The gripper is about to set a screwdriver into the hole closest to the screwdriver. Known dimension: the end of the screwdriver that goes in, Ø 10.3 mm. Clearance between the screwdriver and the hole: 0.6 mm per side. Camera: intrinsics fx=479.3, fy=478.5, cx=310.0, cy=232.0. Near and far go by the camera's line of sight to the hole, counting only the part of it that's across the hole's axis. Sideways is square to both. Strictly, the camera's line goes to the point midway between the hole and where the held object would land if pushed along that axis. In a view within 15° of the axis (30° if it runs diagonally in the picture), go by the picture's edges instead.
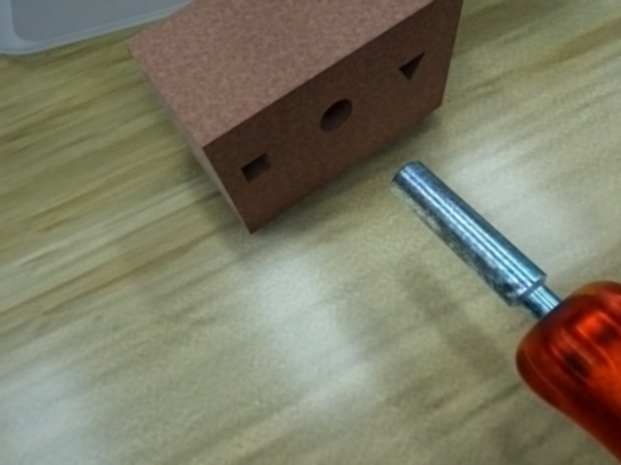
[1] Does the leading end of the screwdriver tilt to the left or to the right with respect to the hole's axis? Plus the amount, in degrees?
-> 3° left
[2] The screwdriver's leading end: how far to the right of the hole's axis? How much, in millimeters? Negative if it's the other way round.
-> +2.2
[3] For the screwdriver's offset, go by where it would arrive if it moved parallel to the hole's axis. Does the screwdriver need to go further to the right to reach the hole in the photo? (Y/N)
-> N
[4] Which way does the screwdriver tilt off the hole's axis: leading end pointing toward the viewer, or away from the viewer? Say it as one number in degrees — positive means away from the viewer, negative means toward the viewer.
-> +4
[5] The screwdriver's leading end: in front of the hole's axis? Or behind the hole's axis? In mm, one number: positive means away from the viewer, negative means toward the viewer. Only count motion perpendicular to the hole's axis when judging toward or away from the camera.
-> -2.2
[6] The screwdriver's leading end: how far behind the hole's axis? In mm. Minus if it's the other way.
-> -2.2
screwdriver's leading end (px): (405, 176)
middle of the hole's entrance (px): (336, 116)
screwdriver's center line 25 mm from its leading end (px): (477, 243)
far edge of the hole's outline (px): (343, 123)
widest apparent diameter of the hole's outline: 41 px
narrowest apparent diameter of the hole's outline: 21 px
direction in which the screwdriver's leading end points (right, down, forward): [-0.57, -0.68, 0.47]
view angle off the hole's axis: 59°
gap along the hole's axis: 28.2 mm
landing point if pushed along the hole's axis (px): (339, 107)
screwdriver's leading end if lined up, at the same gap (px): (401, 184)
